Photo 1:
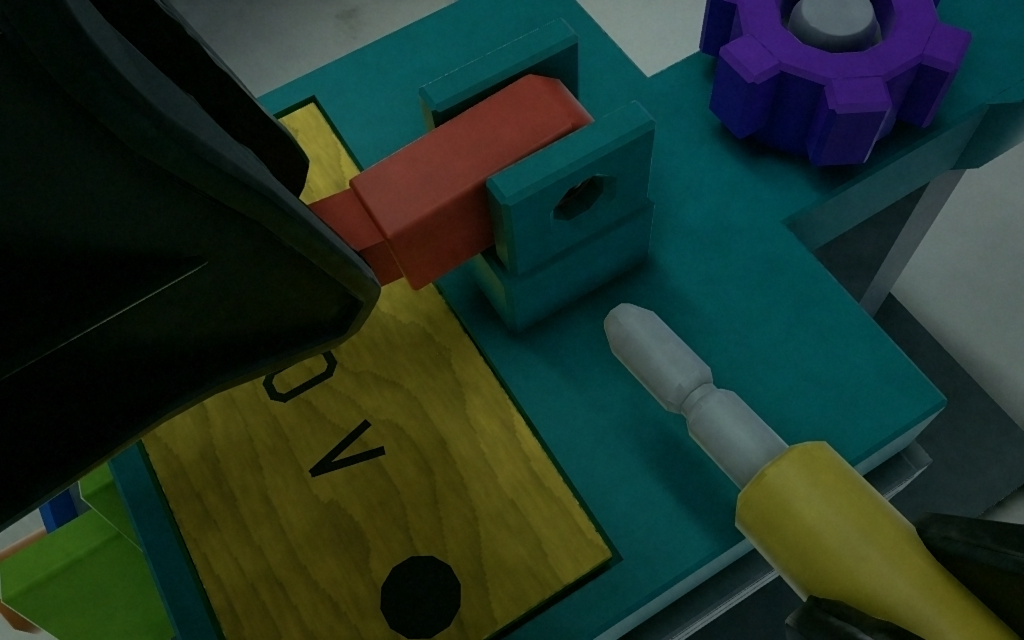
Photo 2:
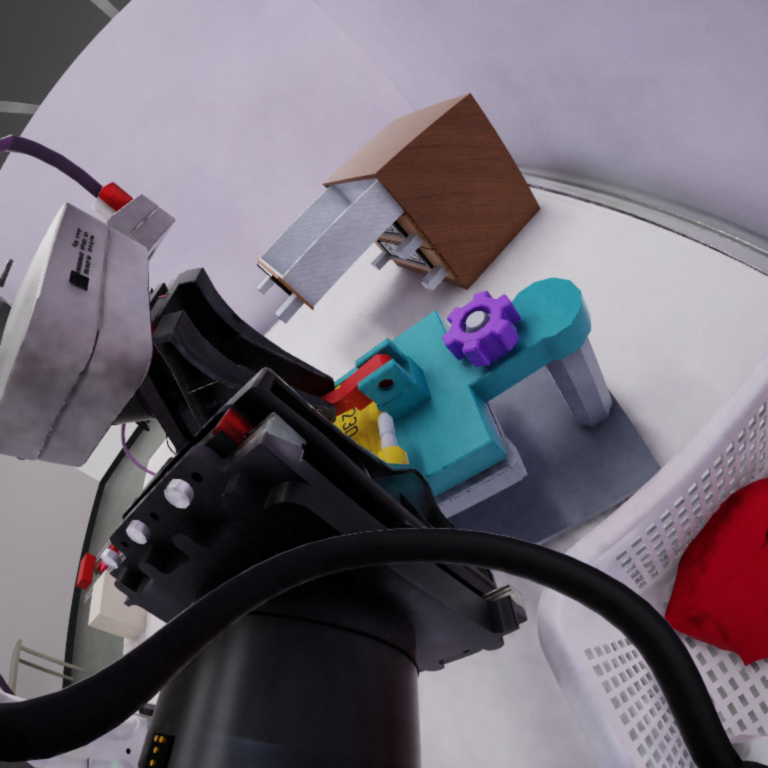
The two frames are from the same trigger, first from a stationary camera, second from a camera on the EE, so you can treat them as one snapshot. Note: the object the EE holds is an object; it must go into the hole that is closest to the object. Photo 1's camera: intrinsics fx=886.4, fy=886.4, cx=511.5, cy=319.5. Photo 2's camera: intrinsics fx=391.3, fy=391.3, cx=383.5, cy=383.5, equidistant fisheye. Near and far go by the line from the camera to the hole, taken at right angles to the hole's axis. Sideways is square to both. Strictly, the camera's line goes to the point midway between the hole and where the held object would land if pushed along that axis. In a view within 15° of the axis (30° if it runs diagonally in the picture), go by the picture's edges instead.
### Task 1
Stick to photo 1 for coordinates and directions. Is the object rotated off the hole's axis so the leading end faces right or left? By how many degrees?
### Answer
Left, 7 deg
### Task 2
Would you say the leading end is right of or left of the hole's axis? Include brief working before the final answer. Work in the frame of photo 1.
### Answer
Leading end at x=615, y=315, hole at x=583, y=203
Gap along the axis ≈ 18.9 mm
Pushed straight in, it lands at x=551, y=227
Its miss has a component of 40.0 px left
Scale that way ≈ 6.26 px/mm
Offset = 40.0 / 6.26 = 6.4 mm
Answer: Left
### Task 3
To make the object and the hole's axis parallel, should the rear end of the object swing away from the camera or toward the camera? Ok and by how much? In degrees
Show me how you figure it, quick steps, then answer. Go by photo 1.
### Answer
If it were straight, the object would be seen about 68° from end-on
It's seen about 63° from end-on
Its rear end leans 68 - 63 = 5° toward the camera, so its leading end points away from the camera
Answer: Away, 5 deg
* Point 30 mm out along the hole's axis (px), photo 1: x=693, y=346
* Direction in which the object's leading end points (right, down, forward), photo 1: [-0.56, -0.64, 0.52]
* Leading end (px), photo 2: x=384, y=415
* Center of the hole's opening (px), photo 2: x=386, y=386
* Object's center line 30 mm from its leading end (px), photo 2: x=390, y=450
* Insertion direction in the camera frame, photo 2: [-0.12, -0.67, 0.73]
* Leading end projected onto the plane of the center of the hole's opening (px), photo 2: x=380, y=393
